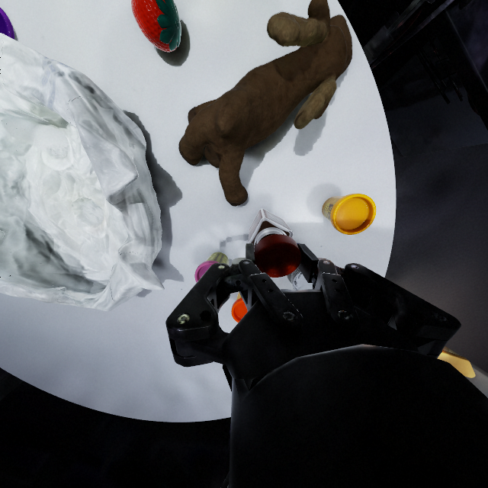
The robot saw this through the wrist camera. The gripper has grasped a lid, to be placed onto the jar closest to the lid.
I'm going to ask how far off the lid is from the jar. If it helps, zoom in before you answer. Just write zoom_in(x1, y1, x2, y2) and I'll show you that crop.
zoom_in(230, 190, 330, 290)
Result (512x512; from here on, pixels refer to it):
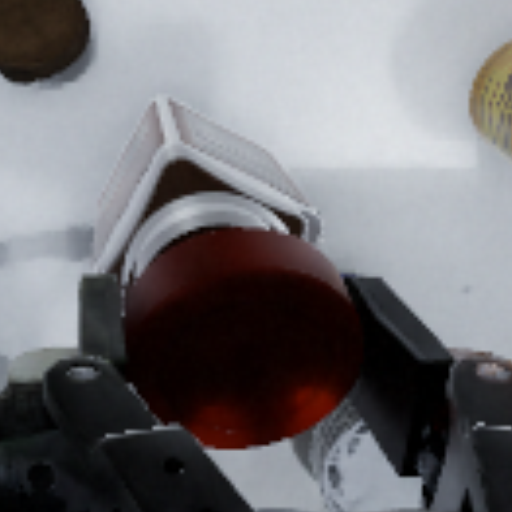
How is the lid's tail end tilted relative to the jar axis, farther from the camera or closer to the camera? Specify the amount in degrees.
16.2 deg farther
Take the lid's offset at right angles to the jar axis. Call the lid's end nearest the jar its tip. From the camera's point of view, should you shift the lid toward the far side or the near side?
The near side
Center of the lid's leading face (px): (231, 322)
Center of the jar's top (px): (217, 302)
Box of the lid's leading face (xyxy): [118, 226, 346, 403]
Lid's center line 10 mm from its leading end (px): (240, 355)
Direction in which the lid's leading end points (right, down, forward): [-0.02, -0.59, 0.81]
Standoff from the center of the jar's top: 7.7 mm
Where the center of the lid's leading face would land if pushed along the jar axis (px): (227, 307)
